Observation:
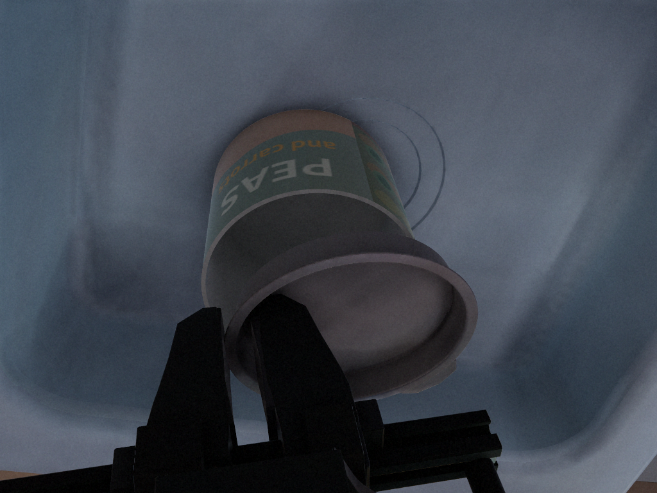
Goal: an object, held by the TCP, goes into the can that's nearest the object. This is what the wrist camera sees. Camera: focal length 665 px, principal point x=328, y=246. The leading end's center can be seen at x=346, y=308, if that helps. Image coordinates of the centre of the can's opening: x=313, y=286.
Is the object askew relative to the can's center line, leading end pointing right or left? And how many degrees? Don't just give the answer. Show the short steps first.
Leading end at x=346, y=308
10 mm back along its center line: x=352, y=339
If it were straight, that would be at x=350, y=333
The difference has a component of 1.8 px right
At about 3.86 px/mm, that's 1.8 / 3.86 = 0.5 mm
Its back end leans asin(0.5 / 10) = 3° that way, so its leading end points left
Answer: 3 degrees left
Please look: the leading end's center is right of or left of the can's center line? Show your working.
Leading end at x=346, y=308, can at x=313, y=286
Gap along the axis ≈ 11.6 mm
Pushed straight in, it lands at x=341, y=283
Its miss has a component of 28.9 px right
Scale that way ≈ 3.51 px/mm
Offset = 28.9 / 3.51 = 8.2 mm
Answer: right
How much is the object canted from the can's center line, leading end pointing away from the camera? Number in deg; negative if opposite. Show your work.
Leading end at x=346, y=308
10 mm back along its center line: x=352, y=339
If it were straight, that would be at x=350, y=333
The difference has a component of 6.8 px farther from the camera
At about 2.91 px/mm, that's 6.8 / 2.91 = 2.3 mm
Its back end leans asin(2.3 / 10) = 13° that way, so its leading end points closer to the camera
Answer: -13
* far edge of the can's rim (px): x=324, y=364
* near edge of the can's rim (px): x=299, y=193
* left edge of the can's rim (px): x=206, y=301
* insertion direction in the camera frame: [-0.08, -0.55, 0.83]
